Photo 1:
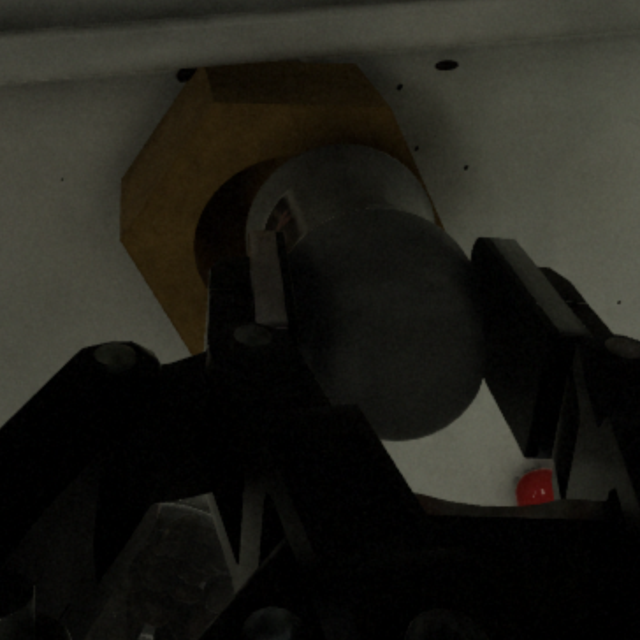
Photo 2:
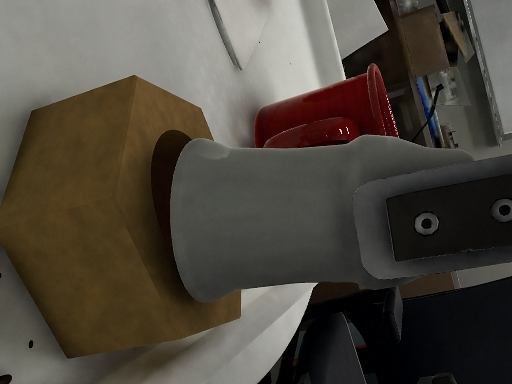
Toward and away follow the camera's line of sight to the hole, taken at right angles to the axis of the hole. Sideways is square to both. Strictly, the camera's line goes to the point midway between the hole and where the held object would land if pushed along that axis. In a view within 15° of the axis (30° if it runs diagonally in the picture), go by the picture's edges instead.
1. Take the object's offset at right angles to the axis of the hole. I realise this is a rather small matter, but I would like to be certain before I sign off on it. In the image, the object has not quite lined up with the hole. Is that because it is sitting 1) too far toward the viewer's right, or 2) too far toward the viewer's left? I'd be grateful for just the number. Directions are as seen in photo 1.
1
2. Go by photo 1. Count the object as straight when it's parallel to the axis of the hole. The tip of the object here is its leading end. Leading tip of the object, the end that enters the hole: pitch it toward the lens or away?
Toward the lens
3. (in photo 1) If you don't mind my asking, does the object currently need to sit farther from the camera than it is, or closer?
farther
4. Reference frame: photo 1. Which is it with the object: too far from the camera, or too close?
Too close to the camera, 1 mm.
